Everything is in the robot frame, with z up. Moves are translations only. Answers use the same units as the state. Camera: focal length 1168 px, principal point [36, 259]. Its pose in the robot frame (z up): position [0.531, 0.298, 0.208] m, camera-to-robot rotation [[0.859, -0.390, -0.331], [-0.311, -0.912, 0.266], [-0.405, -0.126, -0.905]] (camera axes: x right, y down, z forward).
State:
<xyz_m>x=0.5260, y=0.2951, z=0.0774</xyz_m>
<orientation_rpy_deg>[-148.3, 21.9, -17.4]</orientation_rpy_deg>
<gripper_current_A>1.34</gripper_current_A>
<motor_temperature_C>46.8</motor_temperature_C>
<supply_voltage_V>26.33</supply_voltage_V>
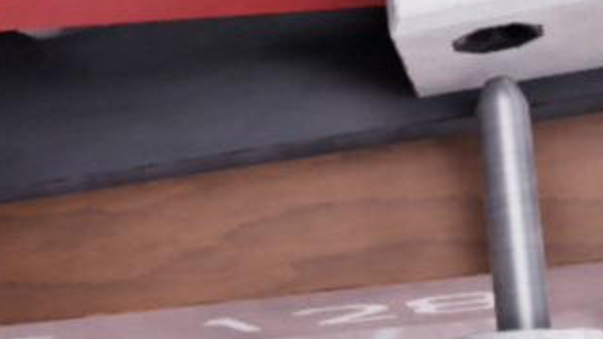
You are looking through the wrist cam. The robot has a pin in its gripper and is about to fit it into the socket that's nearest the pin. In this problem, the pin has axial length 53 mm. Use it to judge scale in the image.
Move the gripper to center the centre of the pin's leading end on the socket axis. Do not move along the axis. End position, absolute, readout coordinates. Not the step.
x=0.5264, y=0.2950, z=0.0873
